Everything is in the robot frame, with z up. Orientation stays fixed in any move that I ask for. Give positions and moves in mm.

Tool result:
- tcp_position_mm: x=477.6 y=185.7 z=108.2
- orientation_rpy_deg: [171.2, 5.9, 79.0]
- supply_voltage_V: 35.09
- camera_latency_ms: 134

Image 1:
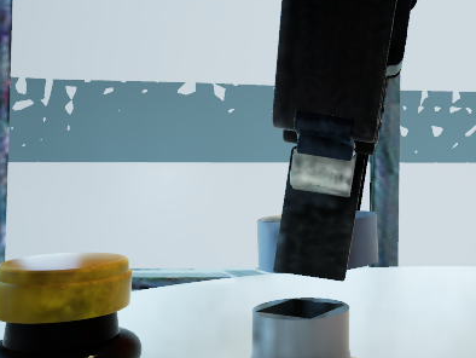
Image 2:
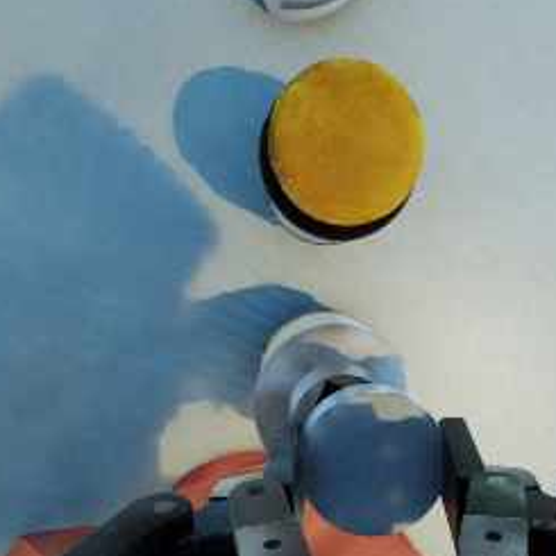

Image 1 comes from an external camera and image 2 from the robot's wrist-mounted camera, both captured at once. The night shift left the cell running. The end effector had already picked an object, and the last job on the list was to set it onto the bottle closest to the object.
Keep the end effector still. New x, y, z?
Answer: x=477.6 y=185.7 z=108.2
